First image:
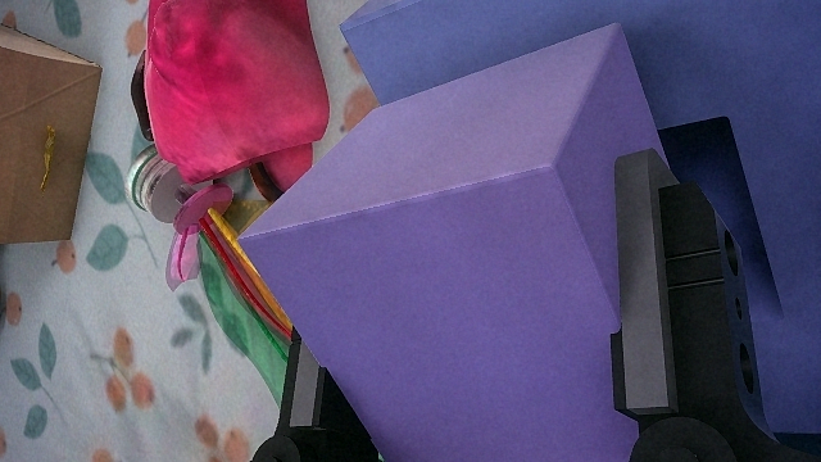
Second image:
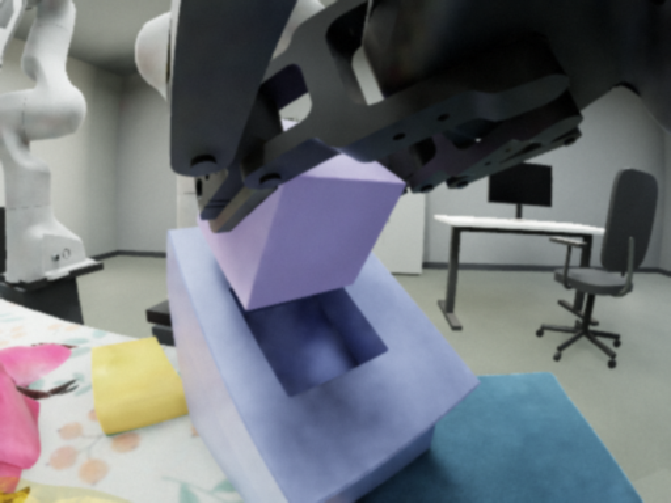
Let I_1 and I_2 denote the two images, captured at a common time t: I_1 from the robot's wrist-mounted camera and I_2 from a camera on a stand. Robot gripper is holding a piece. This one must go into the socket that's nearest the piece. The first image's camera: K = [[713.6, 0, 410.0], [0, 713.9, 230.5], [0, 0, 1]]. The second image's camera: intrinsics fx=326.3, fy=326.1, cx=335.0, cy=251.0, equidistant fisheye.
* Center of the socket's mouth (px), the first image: (630, 243)
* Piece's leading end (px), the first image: (534, 186)
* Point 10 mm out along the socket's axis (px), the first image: (621, 271)
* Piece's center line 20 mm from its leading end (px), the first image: (506, 241)
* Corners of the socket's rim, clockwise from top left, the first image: (481, 167), (727, 114), (788, 322), (561, 333)
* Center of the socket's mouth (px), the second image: (311, 322)
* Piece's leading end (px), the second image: (274, 254)
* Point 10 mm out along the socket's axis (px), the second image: (318, 307)
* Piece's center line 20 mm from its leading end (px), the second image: (287, 214)
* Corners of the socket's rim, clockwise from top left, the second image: (228, 287), (328, 267), (391, 351), (286, 398)
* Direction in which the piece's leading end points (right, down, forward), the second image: [-0.36, 0.77, 0.52]
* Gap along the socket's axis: 15 mm
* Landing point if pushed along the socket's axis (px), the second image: (266, 278)
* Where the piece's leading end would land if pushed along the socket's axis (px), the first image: (554, 147)
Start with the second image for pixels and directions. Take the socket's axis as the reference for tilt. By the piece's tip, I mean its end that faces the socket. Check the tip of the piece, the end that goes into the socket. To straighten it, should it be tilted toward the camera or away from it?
Away from it
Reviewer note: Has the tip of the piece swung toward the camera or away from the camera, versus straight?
The tip has swung 5° toward the camera.
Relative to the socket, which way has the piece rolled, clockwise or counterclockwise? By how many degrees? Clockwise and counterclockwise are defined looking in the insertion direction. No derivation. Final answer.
1° counterclockwise
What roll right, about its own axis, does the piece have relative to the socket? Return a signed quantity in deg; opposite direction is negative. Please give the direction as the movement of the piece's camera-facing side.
1
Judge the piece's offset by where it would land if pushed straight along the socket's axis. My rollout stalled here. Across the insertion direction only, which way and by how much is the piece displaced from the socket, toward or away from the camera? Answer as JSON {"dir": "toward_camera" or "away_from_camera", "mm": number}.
{"dir": "away_from_camera", "mm": 14}
